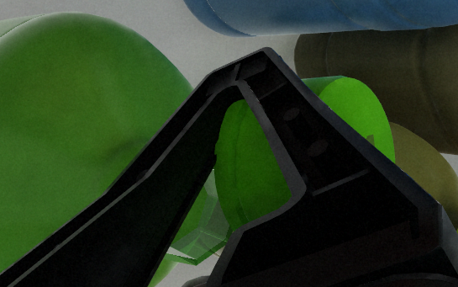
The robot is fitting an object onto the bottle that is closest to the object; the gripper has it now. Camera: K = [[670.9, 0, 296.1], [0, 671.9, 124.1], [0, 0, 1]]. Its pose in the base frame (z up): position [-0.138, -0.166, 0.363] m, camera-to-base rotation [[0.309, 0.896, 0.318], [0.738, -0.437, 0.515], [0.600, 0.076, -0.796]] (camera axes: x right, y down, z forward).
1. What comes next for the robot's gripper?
Tilt the object's back end 12° down in the image and 13° towards the camera, pivoting on its leading end. Shift the object 13.8 mm down in the image and 6.5 mm away from the camera. Then push it straight on.

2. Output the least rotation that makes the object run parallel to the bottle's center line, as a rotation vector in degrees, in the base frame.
[18, 0, 0]

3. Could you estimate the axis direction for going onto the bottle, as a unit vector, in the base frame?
[0.00, 0.00, -1.00]

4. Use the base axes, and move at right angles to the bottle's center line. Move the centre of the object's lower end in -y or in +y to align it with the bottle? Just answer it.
-y

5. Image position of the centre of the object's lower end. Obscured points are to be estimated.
(274, 165)

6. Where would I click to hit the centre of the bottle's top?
(193, 211)

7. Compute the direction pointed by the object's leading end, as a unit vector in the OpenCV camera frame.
[-0.80, 0.06, 0.60]

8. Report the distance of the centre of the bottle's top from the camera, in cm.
15.9 cm

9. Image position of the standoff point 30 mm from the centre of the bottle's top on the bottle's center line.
(266, 238)

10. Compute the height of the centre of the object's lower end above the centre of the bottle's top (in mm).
34.4 mm

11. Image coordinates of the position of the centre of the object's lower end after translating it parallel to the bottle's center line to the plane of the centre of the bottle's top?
(188, 146)
